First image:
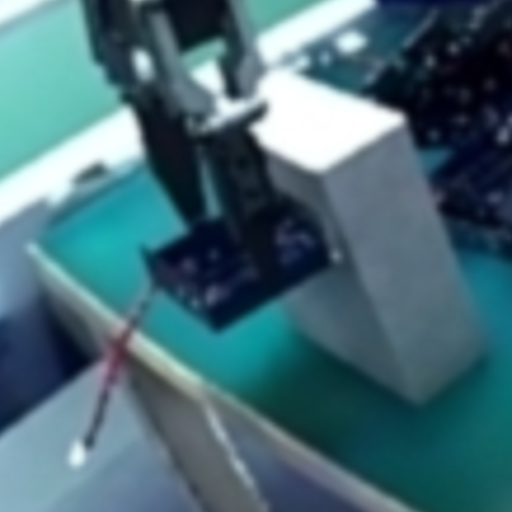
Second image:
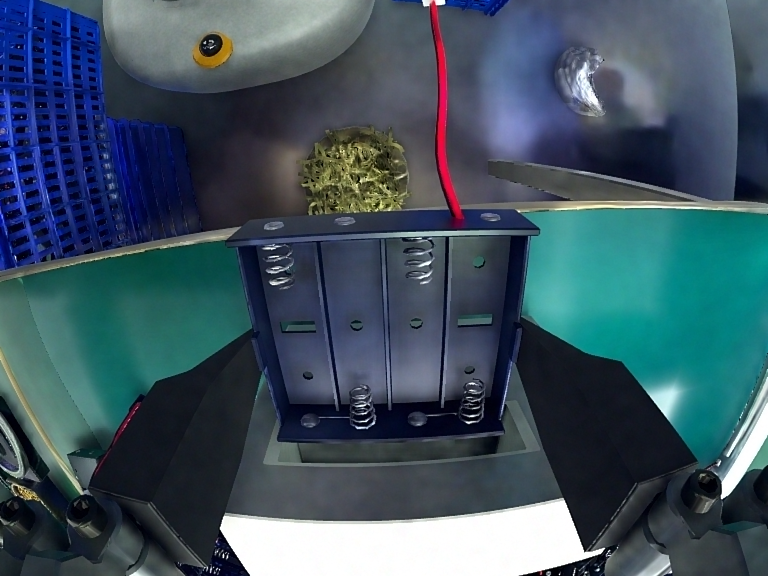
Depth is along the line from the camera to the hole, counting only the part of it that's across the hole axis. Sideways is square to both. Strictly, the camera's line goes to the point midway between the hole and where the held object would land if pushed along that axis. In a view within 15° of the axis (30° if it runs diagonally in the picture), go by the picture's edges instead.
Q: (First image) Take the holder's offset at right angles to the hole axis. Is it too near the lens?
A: Yes

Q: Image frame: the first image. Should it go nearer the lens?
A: No

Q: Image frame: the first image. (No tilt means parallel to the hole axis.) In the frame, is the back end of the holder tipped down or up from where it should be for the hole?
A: up

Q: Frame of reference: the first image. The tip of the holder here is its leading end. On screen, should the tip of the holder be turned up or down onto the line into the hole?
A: up

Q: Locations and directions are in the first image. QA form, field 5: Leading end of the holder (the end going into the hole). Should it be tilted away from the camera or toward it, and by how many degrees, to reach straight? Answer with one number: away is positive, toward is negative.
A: -2°

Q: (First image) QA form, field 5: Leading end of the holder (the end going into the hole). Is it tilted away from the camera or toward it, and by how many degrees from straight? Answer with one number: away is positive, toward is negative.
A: 2°

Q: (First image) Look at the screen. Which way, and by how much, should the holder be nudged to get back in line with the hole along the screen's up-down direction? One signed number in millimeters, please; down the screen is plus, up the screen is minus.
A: -3.3 mm

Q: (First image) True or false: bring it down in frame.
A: False

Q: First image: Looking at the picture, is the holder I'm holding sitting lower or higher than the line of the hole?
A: lower
